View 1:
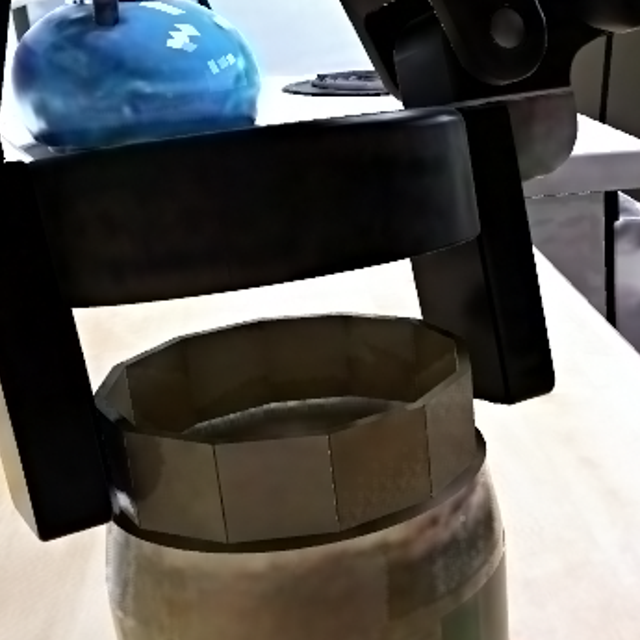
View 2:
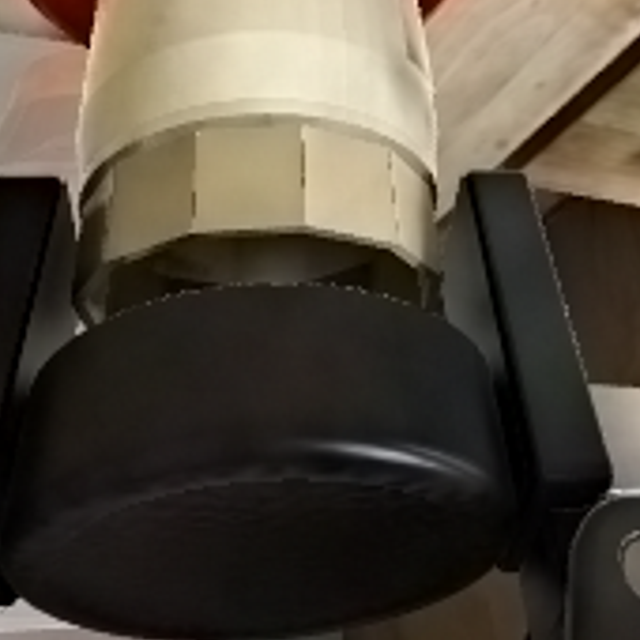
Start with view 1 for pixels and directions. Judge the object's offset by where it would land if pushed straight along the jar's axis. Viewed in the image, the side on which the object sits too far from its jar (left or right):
Left
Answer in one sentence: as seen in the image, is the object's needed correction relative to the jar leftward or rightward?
Its needed correction is rightward.
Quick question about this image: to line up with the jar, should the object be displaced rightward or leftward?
It should be displaced rightward.
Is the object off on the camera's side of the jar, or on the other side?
the other side
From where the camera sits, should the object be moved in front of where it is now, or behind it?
in front
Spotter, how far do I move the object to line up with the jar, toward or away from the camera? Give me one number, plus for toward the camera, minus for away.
+2 mm
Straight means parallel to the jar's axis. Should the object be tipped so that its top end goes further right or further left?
right
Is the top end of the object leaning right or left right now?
Left
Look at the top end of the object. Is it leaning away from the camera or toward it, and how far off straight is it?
Away from the camera, 8 degrees
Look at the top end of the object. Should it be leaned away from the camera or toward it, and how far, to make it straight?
Toward the camera, 8 degrees
